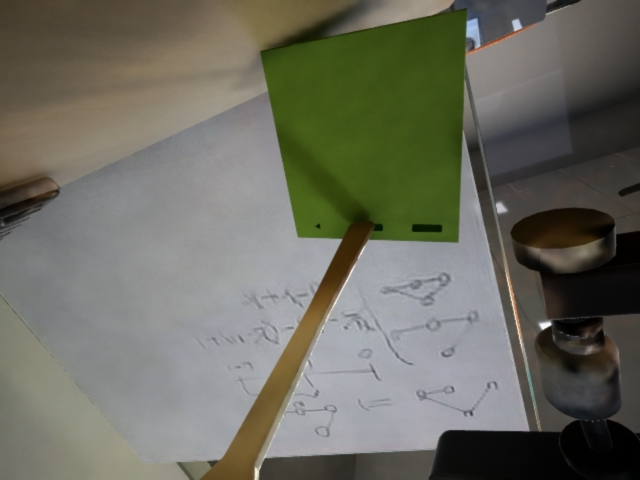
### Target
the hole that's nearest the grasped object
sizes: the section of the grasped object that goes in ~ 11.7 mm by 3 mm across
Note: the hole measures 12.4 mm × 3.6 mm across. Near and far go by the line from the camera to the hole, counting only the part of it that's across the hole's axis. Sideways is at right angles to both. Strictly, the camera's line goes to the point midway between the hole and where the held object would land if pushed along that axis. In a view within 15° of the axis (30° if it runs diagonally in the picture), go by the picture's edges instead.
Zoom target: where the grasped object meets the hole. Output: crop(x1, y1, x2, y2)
crop(340, 180, 440, 280)
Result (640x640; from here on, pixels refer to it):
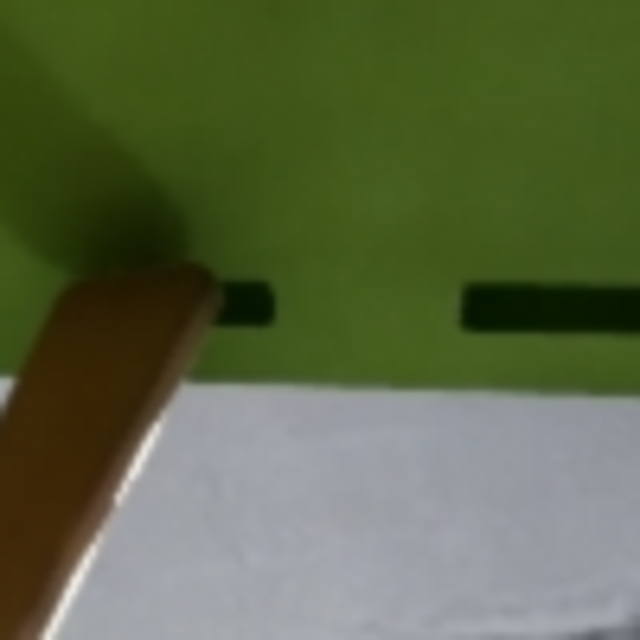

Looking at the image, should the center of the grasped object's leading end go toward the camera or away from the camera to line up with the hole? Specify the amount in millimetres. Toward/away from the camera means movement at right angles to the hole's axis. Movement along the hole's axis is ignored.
away, 1 mm

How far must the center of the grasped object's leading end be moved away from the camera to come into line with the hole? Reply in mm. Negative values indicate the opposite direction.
1

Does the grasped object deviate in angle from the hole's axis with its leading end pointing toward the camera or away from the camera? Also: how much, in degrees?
toward, 1.2°

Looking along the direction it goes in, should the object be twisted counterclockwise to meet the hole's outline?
No.

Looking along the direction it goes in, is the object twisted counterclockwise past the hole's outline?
Yes.
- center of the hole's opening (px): (186, 302)
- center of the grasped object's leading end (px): (146, 283)
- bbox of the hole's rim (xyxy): [100, 278, 275, 327]
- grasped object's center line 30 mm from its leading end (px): (26, 519)
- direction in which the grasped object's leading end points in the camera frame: [0.33, -0.49, 0.80]
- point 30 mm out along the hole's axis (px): (69, 527)
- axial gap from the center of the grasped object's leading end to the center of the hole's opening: 1 mm
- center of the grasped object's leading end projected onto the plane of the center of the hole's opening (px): (150, 276)
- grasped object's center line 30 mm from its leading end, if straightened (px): (20, 506)
